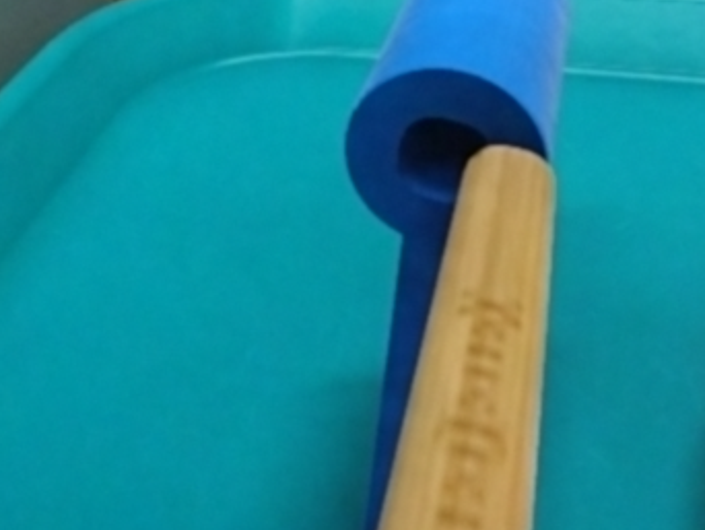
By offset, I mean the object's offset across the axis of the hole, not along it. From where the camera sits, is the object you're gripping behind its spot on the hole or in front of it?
In front

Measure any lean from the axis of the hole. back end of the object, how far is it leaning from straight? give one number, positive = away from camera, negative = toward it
-2°

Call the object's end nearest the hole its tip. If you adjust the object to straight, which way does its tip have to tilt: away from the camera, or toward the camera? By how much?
Toward the camera, 2 degrees

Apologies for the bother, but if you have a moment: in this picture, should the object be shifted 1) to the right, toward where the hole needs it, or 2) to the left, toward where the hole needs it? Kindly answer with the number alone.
2

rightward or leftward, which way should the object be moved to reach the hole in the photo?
leftward

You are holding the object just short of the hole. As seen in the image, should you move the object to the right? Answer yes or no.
No
